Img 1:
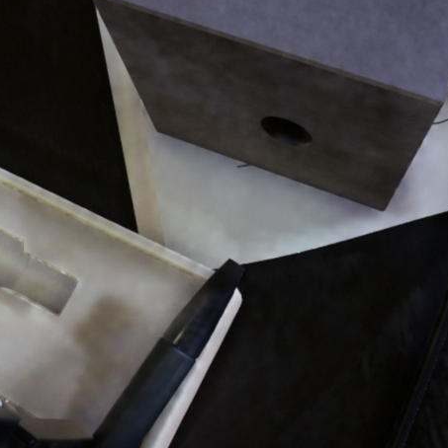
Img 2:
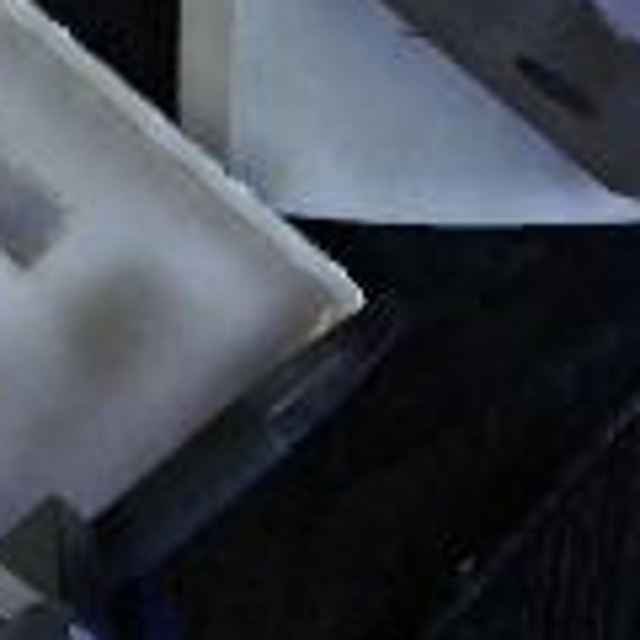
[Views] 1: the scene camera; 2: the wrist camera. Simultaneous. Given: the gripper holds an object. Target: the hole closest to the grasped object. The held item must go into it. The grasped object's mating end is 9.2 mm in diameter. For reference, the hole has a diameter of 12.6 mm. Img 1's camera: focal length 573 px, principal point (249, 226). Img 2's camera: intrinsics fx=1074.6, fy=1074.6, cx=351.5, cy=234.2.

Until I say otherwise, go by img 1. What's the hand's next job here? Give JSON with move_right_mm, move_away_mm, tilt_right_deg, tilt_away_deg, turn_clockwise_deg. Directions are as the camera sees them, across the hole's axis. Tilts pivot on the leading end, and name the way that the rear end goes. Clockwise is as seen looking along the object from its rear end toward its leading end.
{"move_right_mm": -1.1, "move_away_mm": -1.3, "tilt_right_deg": 12, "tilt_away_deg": -6, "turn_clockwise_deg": 0}
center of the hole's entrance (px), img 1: (286, 132)
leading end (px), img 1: (236, 263)
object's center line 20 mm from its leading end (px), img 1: (183, 341)
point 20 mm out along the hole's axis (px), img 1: (253, 210)
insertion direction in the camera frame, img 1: [0.38, -0.90, 0.24]
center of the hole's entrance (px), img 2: (558, 89)
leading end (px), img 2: (402, 304)
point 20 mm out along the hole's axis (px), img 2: (459, 222)
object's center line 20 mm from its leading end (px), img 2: (277, 410)
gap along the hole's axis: 32.0 mm
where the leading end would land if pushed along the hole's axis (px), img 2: (559, 93)
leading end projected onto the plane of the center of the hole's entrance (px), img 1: (290, 136)
